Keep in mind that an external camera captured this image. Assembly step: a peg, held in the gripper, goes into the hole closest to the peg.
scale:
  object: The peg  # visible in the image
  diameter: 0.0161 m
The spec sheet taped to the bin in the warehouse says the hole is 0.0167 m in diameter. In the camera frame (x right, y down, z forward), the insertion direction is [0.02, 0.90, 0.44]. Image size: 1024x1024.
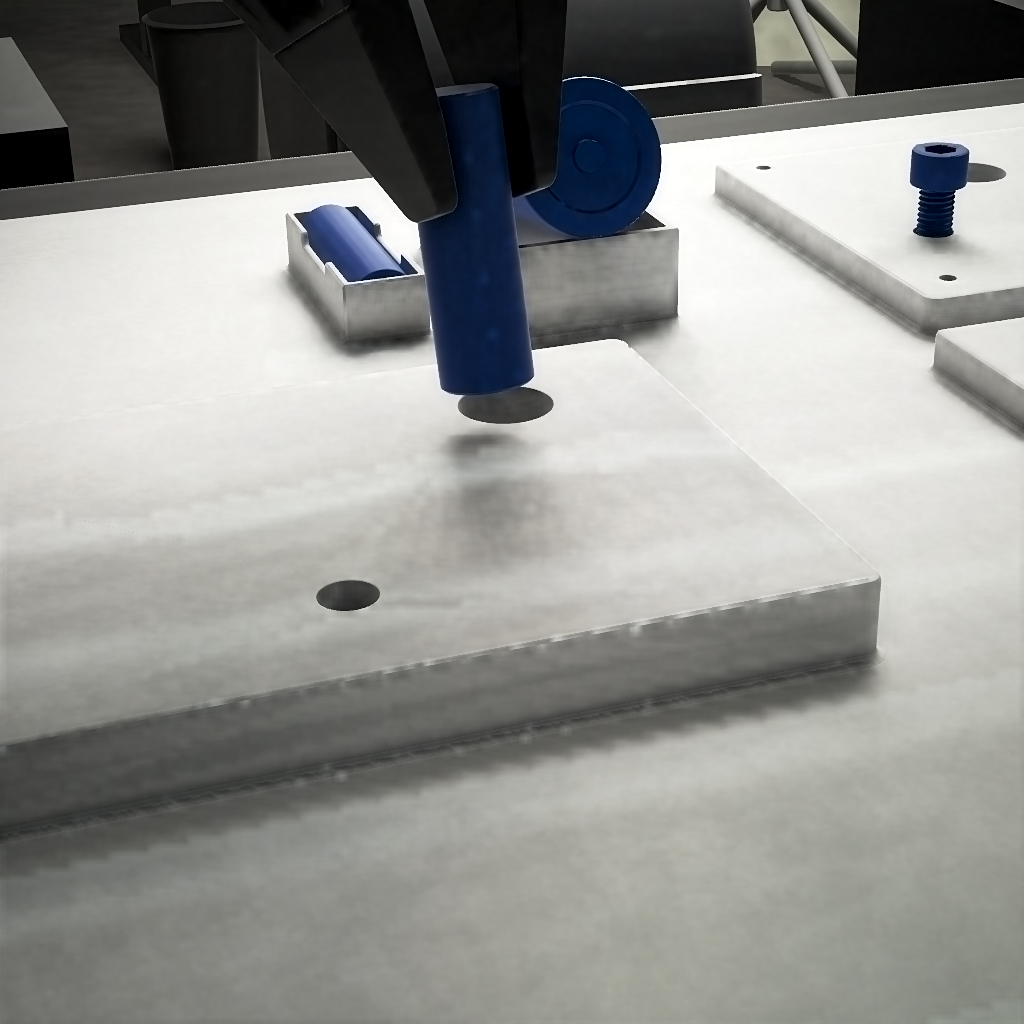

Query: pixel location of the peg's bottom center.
(487, 383)
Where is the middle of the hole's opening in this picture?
(505, 403)
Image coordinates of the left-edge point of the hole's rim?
(457, 405)
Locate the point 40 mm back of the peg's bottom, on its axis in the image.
(456, 146)
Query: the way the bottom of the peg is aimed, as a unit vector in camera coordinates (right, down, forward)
[0.13, 0.94, 0.30]
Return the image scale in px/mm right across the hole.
5.7
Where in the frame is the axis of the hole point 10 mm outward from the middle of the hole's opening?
(504, 351)
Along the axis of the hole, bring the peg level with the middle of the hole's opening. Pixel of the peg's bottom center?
(489, 429)
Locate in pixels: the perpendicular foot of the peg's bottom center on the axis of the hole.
(504, 358)
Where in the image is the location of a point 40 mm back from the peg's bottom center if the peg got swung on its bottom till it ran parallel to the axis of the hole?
(481, 152)
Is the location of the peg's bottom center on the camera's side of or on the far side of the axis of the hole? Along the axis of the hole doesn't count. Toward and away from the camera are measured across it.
camera's side
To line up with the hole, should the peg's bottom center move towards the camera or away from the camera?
away
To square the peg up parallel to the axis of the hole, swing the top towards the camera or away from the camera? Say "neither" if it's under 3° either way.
towards
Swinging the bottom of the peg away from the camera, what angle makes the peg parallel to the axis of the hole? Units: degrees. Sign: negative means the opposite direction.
8
